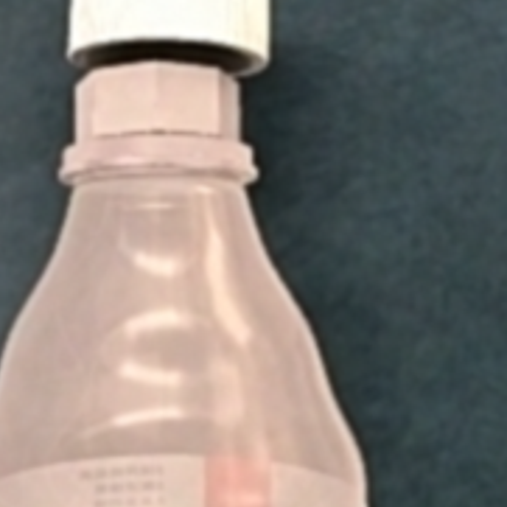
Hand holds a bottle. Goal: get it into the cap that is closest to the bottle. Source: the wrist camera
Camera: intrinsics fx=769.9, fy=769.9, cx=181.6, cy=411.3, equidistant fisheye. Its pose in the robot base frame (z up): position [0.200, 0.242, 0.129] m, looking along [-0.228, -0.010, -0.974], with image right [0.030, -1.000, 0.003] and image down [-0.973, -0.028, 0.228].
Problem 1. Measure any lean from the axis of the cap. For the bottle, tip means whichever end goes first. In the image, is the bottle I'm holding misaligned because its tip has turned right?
No
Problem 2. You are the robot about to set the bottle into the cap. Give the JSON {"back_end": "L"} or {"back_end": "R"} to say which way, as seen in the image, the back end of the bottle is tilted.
{"back_end": "R"}
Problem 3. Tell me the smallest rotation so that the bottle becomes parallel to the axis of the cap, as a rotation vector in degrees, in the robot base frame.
[0, -4, -2]
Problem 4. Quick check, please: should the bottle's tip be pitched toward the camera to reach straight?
Yes
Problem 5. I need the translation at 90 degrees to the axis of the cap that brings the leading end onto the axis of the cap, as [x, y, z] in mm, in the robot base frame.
[0.0, -1.7, 2.6]
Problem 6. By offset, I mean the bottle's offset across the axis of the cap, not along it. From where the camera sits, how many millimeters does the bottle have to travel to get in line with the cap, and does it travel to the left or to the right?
2 mm, to the right
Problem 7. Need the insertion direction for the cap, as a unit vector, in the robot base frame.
[1.00, 0.00, 0.00]
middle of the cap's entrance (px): [167, 60]
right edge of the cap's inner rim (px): [254, 64]
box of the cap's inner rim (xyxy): [80, 40, 254, 77]
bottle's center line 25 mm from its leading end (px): [157, 232]
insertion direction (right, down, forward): [0.03, -0.97, -0.23]
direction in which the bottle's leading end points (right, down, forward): [-0.01, -0.99, -0.17]
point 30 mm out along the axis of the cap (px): [162, 244]
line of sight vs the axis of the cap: 77.3 degrees
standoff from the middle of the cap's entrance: 3 mm
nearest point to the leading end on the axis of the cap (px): [167, 80]
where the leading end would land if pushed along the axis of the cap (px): [157, 64]
